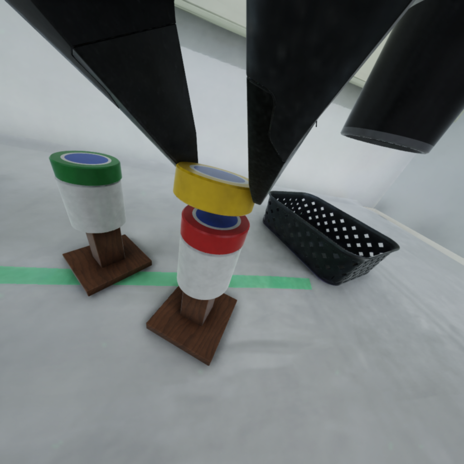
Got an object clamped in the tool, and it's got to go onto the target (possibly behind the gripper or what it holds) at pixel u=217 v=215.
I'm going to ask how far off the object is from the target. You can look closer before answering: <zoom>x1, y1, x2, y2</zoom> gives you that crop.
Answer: <zoom>160, 150, 310, 300</zoom>
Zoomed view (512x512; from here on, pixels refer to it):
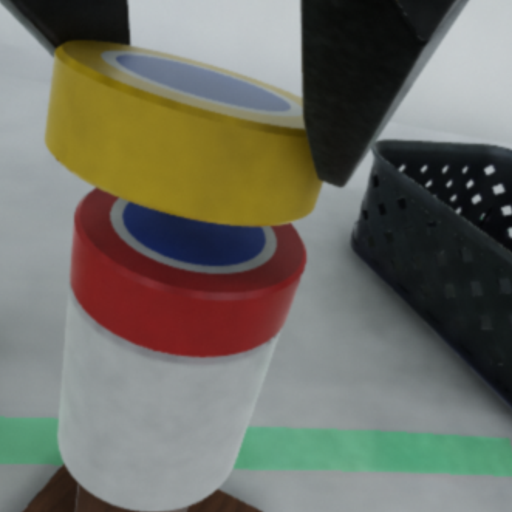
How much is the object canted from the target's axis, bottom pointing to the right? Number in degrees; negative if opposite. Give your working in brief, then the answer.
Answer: Bottom at [185, 169]
10 mm back along its center line: [200, 103]
If it were straight, that would be at [197, 104]
The difference has a component of 2.9 px to the right
At about 7.13 px/mm, that's 2.9 / 7.13 = 0.4 mm
Its back end leans asin(0.4 / 10) = 2° that way, so its bottom points to the left
Answer: -2
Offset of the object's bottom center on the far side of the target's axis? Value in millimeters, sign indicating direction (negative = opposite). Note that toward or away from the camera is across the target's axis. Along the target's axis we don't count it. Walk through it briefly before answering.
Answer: Bottom at [185, 169], target at [195, 224]
Gap along the axis ≈ 12.8 mm
Pushed straight on, it lands at [171, 240]
Its miss has a component of 20.5 px nearer to the camera
Scale that way ≈ 2.98 px/mm
Offset = 20.5 / 2.98 = 6.9 mm
Answer: -6.9
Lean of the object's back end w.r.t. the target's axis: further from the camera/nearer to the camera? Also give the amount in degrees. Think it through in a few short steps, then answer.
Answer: If it were straight, the object would be seen about 66° from end-on
It's seen about 73° from end-on
Its back end leans 73 - 66 = 7° further from the camera, so its bottom points nearer to the camera
Answer: 7° further
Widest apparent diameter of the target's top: 238 px
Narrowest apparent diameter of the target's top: 115 px
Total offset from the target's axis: 7.7 mm
